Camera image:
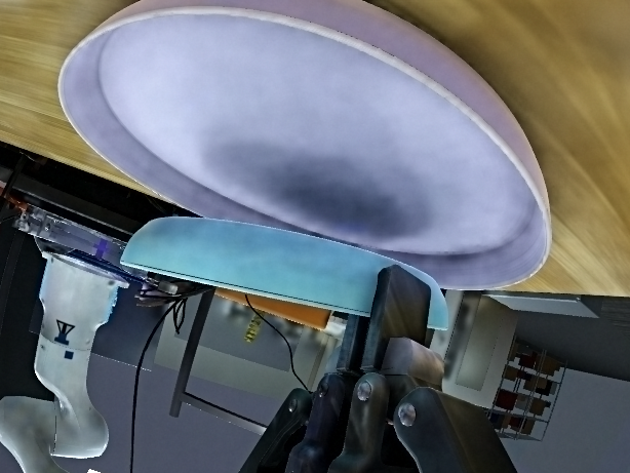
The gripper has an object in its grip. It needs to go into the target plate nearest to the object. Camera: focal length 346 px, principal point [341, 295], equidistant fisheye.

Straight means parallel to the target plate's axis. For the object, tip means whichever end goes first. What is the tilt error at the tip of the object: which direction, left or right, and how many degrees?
Left, 8°
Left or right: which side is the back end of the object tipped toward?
Right
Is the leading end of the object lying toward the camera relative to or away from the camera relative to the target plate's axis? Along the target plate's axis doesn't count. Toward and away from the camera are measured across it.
Away
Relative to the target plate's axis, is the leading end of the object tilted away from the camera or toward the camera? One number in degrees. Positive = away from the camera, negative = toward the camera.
-2
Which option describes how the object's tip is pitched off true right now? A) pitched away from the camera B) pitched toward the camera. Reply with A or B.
B
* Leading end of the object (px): [291, 256]
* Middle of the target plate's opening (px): [285, 208]
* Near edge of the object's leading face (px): [310, 233]
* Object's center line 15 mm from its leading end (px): [286, 282]
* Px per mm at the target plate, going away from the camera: 0.5
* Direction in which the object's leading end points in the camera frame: [0.20, -0.98, 0.03]
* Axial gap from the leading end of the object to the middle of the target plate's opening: 17.6 mm
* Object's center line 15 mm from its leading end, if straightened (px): [283, 281]
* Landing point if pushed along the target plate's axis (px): [302, 228]
